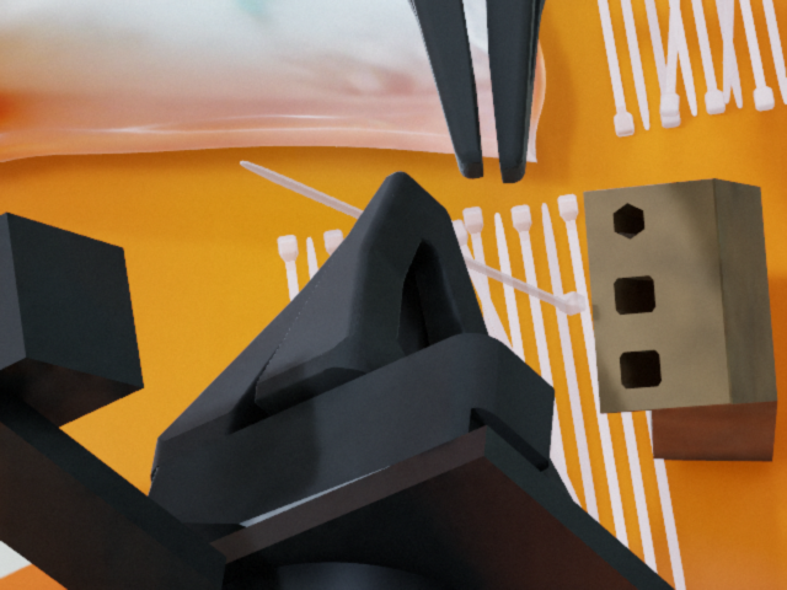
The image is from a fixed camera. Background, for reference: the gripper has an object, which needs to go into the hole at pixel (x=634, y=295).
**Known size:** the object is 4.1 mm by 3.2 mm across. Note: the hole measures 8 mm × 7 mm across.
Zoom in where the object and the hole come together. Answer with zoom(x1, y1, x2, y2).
zoom(450, 170, 680, 400)
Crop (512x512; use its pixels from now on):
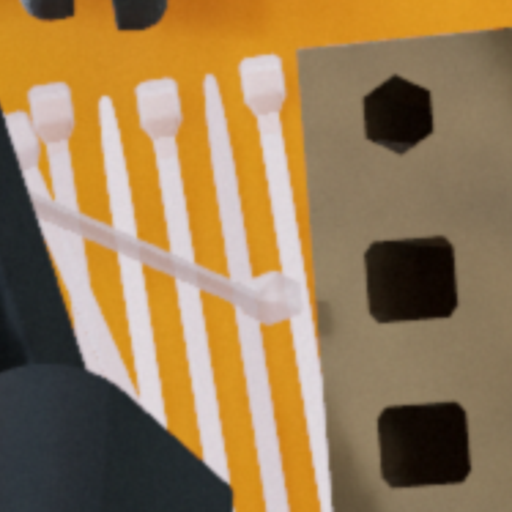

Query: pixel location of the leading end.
[286, 304]

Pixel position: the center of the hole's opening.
[411, 279]

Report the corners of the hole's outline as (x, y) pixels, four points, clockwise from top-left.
[363, 243], [452, 234], [458, 316], [369, 324]

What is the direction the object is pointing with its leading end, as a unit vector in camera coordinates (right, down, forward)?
[0.62, 0.26, 0.74]

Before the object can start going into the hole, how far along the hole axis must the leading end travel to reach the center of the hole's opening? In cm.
0.47 cm

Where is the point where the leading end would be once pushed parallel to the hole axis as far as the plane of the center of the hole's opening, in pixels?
[302, 305]

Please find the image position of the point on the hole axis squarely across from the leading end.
[395, 278]

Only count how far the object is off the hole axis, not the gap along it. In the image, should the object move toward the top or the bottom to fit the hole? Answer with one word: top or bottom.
top

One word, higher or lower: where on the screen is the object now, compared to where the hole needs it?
lower

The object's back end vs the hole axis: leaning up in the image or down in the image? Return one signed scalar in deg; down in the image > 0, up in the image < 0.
-14

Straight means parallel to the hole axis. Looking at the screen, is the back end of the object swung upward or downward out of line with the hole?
upward

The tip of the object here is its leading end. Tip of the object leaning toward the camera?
Yes

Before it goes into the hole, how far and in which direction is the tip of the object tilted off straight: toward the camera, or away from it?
20° toward the camera

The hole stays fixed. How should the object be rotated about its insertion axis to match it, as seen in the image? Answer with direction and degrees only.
clockwise 10 degrees

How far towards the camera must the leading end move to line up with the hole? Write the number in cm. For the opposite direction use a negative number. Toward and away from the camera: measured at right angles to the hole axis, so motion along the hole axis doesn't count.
0.96

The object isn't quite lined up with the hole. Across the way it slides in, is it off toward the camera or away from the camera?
away
